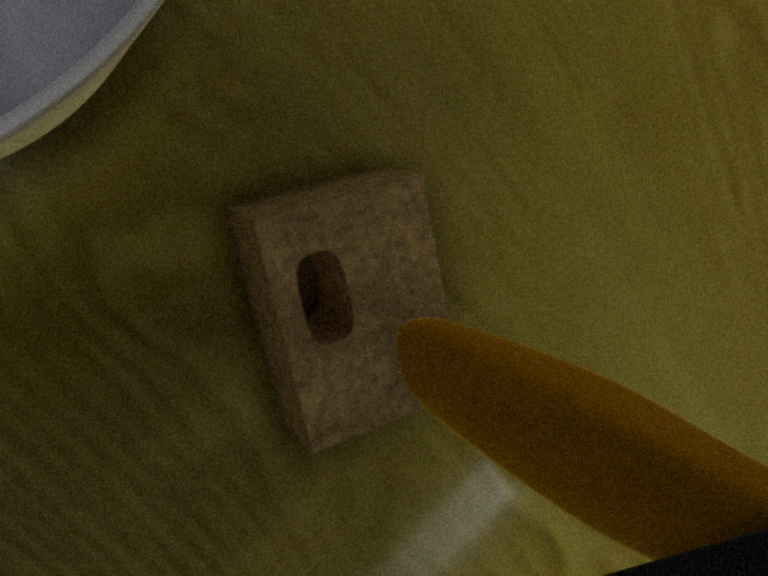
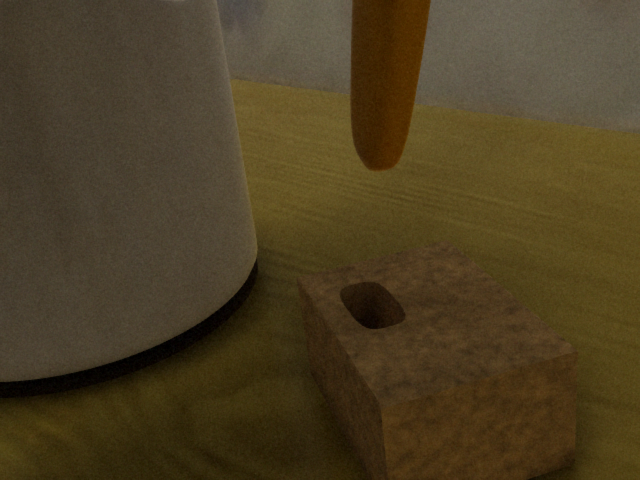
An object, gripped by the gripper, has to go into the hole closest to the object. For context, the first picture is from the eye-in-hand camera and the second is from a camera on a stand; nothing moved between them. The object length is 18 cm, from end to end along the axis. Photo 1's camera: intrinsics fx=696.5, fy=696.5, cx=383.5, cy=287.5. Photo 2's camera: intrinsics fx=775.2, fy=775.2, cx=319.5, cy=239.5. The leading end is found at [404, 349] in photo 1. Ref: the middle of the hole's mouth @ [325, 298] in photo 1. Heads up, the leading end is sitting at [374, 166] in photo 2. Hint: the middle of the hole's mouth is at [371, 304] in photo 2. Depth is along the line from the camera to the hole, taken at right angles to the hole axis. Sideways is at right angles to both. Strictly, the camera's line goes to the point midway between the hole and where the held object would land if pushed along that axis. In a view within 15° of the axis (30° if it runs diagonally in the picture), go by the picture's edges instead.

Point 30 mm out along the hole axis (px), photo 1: [377, 329]
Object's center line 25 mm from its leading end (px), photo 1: [493, 396]
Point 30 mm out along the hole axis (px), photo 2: [359, 186]
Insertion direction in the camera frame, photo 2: [0.12, 0.90, 0.42]
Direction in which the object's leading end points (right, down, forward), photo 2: [-0.05, 0.88, 0.47]
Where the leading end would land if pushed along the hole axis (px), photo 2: [387, 308]
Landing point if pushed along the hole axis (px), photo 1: [339, 309]

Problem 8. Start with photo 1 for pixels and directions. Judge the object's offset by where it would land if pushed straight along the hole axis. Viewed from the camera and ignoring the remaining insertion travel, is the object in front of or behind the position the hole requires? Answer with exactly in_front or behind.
behind

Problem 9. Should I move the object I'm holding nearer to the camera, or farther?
I should move it nearer.

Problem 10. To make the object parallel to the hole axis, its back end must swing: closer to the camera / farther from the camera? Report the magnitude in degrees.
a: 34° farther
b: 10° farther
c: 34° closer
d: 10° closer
d

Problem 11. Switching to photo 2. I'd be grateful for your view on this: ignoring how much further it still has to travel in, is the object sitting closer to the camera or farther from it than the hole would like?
closer

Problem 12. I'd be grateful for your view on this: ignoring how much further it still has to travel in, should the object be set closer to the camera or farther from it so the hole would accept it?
farther
